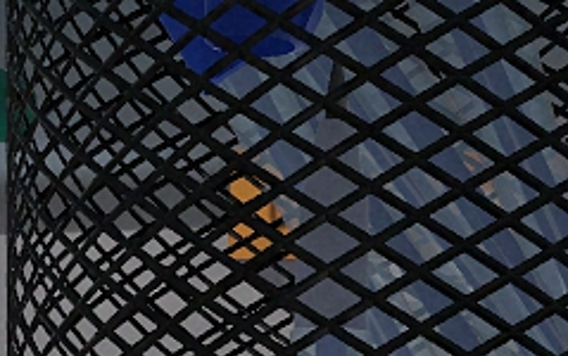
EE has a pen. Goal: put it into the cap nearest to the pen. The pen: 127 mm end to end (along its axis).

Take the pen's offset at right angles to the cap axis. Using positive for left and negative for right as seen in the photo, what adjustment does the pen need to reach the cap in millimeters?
+7.6 mm

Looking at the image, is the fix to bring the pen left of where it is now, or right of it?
The fix is to bring it left.

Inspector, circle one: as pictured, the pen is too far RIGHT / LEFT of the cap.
Right

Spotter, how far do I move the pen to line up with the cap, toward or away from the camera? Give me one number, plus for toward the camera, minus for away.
-2.2 mm
